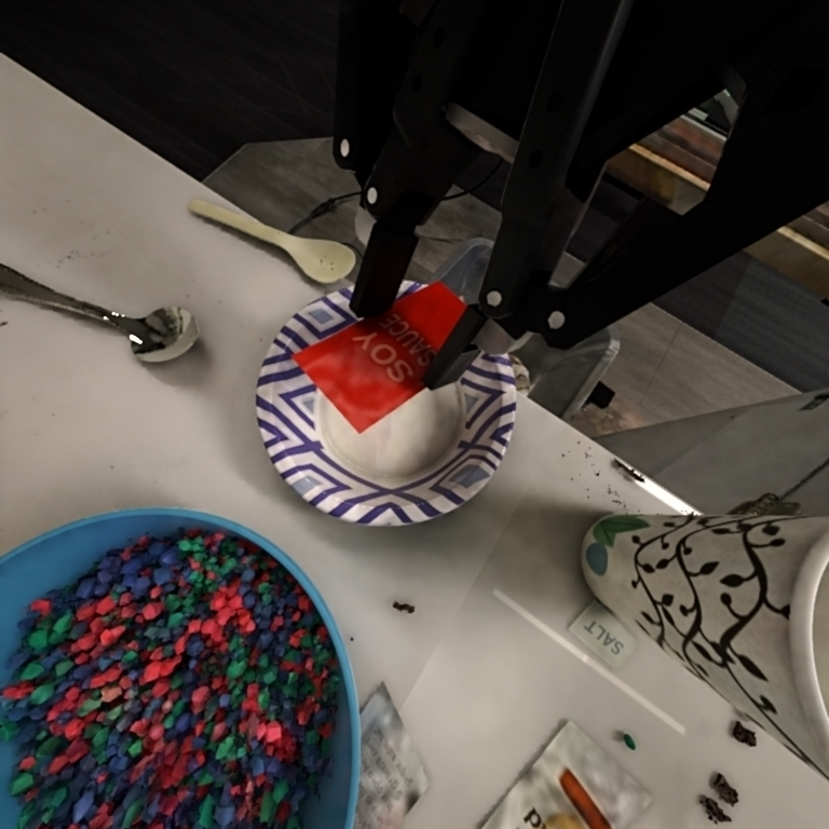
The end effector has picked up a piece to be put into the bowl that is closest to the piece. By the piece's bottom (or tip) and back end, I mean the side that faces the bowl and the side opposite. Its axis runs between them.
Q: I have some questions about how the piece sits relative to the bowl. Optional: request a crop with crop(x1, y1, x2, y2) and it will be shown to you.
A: crop(140, 220, 590, 670)
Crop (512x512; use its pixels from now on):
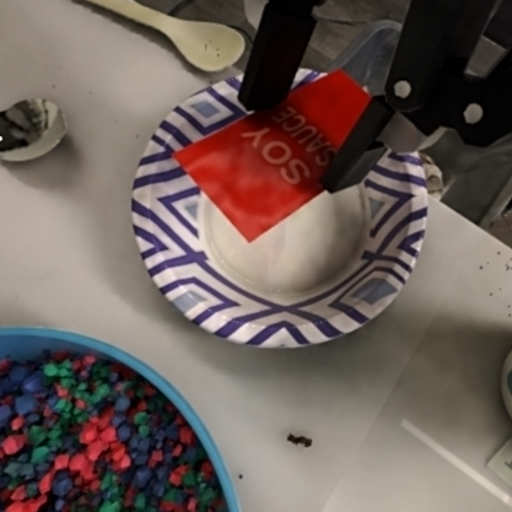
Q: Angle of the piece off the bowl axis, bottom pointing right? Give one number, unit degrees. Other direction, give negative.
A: -4
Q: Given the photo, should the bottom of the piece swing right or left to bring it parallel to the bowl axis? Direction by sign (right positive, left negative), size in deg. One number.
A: 4
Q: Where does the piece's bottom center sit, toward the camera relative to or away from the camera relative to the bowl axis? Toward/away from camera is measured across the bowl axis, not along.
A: Away
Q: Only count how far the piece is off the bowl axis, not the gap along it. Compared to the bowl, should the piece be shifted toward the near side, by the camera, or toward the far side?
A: Toward the near side, 9.3 mm.
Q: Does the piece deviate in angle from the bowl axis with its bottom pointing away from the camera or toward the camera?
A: Toward
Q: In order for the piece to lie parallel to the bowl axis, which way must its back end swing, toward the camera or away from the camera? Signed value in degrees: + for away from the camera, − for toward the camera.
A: -12
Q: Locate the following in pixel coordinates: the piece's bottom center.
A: (299, 145)
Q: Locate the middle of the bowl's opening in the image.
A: (285, 193)
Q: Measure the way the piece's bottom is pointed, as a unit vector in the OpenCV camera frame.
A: [-0.11, 0.42, 0.90]
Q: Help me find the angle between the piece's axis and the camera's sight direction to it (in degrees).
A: 39
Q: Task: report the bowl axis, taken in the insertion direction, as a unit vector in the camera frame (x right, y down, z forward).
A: [-0.05, 0.23, 0.97]
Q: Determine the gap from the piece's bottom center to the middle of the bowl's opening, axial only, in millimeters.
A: 34.2
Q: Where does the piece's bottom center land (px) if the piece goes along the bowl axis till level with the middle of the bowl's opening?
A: (298, 175)
